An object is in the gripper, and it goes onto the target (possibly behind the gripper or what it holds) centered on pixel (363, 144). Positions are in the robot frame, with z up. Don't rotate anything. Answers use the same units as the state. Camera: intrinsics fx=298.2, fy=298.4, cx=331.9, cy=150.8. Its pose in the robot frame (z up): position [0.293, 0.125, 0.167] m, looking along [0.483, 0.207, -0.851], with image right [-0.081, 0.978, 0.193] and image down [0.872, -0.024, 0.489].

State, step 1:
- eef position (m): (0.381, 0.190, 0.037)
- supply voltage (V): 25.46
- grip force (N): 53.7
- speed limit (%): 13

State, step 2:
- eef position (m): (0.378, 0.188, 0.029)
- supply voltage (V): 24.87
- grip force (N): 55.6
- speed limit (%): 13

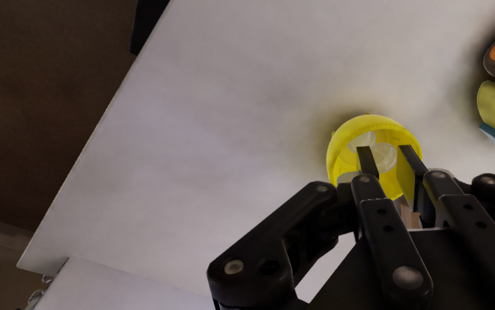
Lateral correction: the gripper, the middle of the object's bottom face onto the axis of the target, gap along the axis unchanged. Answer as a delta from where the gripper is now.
(0.005, -0.003, 0.000)

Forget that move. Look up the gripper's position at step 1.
(0.381, 0.190, 0.037)

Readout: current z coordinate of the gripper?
0.029 m

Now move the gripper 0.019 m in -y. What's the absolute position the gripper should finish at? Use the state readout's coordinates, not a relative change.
(0.378, 0.169, 0.029)
